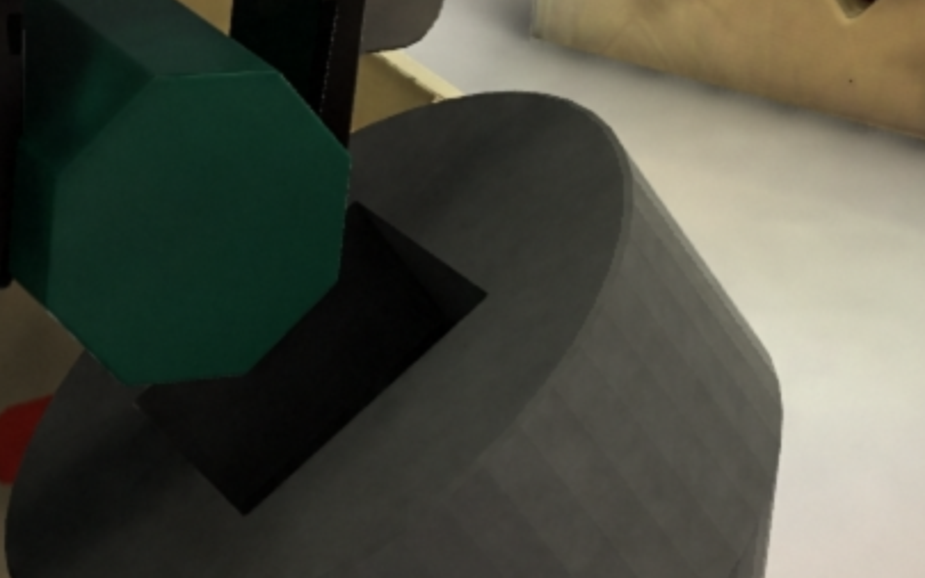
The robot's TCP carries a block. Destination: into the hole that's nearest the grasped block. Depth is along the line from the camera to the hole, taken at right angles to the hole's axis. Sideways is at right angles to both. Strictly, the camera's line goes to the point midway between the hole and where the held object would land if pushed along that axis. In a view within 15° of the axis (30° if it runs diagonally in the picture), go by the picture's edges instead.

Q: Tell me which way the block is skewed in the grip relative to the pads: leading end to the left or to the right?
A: Right
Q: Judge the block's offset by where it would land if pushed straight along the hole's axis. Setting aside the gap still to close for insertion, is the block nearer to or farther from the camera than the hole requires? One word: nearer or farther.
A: farther
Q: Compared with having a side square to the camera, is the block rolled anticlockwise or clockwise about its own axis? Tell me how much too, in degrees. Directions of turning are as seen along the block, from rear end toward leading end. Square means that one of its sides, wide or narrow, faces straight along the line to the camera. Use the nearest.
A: Anticlockwise, 3.9°
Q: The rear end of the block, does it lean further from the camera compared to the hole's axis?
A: No
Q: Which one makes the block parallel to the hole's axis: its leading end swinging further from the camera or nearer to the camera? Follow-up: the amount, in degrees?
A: Nearer, 6.5°
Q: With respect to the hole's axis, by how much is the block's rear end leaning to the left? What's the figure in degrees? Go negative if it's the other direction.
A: 2.9
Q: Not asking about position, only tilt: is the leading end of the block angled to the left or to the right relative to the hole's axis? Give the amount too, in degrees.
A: Right, 2.9°
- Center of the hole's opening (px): (303, 350)
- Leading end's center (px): (223, 269)
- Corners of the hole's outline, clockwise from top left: (129, 401), (355, 200), (492, 294), (244, 517)
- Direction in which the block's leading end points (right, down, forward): [0.56, 0.59, 0.59]
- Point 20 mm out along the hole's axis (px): (210, 236)
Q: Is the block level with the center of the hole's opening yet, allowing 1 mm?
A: No
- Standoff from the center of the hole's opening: 13.3 mm
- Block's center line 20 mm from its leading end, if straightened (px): (128, 152)
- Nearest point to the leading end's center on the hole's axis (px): (242, 275)
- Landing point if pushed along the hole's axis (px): (284, 343)
